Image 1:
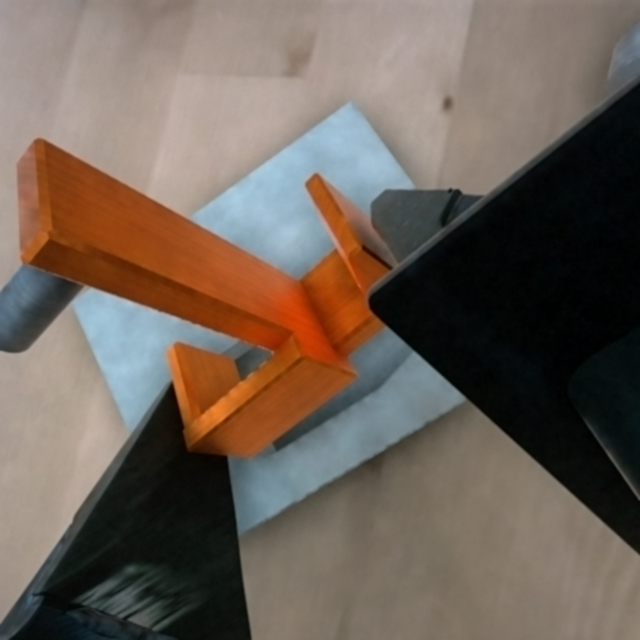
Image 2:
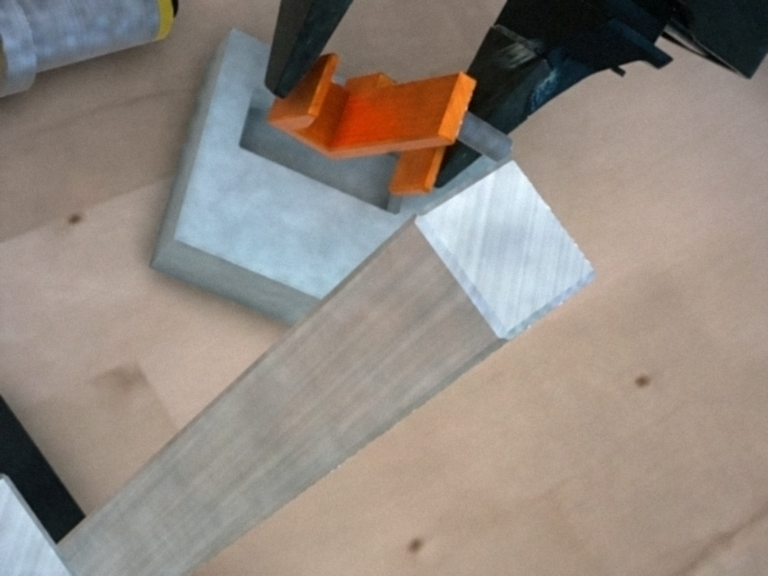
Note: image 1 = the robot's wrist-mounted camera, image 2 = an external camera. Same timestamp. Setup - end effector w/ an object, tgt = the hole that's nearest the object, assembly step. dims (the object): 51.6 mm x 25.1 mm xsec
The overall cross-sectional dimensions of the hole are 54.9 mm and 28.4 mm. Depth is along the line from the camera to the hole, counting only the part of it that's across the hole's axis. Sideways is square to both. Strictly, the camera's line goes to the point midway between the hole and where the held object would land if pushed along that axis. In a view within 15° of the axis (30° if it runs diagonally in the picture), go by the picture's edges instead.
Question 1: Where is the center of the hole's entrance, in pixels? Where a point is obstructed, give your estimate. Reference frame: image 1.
(328, 349)
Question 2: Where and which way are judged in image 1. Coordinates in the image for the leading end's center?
(315, 345)
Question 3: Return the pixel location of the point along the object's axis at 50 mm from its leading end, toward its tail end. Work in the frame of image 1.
(100, 257)
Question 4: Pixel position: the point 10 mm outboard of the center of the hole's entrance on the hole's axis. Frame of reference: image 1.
(318, 344)
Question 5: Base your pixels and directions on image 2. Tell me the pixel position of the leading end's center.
(347, 123)
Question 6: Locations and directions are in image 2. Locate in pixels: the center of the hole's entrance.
(328, 144)
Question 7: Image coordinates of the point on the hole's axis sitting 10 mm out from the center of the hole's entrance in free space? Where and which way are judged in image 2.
(342, 129)
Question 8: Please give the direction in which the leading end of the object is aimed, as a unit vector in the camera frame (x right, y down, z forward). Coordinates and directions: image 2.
[-0.56, 0.01, 0.83]
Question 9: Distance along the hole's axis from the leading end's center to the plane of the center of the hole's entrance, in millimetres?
13 mm
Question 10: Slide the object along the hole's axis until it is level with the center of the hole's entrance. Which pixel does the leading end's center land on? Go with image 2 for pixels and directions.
(328, 143)
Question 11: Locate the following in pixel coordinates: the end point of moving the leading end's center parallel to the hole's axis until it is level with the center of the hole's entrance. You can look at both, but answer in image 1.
(329, 351)
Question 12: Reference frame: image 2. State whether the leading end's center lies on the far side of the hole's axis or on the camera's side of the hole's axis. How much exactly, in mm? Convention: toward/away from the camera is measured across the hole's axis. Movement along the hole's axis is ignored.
0 mm
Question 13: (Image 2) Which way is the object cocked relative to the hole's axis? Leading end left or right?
Left
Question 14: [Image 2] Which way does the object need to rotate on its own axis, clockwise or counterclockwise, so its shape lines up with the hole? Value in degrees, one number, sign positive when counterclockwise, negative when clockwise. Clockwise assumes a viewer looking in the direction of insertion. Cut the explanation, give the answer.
-1
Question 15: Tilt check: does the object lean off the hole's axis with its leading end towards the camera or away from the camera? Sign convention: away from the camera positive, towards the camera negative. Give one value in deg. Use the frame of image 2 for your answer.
12
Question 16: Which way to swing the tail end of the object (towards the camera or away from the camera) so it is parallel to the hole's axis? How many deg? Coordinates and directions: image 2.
Away, 12°
